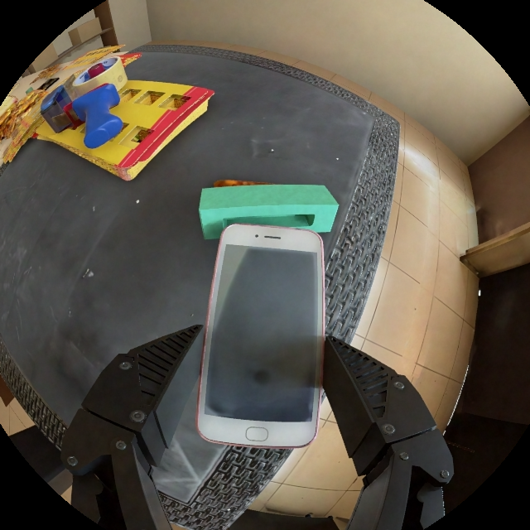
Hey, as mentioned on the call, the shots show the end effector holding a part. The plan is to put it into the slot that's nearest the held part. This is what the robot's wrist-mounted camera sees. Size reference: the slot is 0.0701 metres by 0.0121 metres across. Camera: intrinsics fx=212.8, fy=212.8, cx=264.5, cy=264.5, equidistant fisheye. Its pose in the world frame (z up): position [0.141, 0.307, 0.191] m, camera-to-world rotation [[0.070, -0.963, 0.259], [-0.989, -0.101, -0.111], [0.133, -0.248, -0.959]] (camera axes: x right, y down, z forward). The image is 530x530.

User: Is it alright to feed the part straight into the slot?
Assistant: Not yet. Tilt the part's back end 17° right and 13° towards the camera, pivoting on its leading end. Move the part 1 mm left and 2 mm away from the camera. Then slide it straight in.
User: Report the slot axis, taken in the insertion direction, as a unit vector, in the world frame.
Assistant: [0.88, 0.16, -0.45]
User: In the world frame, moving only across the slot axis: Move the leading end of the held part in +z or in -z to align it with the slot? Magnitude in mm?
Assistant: 2 mm -z
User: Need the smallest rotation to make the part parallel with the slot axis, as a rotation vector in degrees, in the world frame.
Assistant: [2, 18, 11]
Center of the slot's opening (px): (270, 221)
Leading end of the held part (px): (273, 228)
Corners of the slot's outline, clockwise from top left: (222, 218), (315, 214), (312, 226), (223, 231)
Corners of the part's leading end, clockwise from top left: (231, 221), (315, 229), (311, 237), (232, 229)
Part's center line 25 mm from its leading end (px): (270, 261)
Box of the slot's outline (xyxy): [222, 214, 315, 231]
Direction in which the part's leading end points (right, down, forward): [0.08, -0.91, 0.40]
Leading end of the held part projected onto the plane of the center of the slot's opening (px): (270, 219)
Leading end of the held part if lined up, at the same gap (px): (272, 231)
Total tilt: 21°
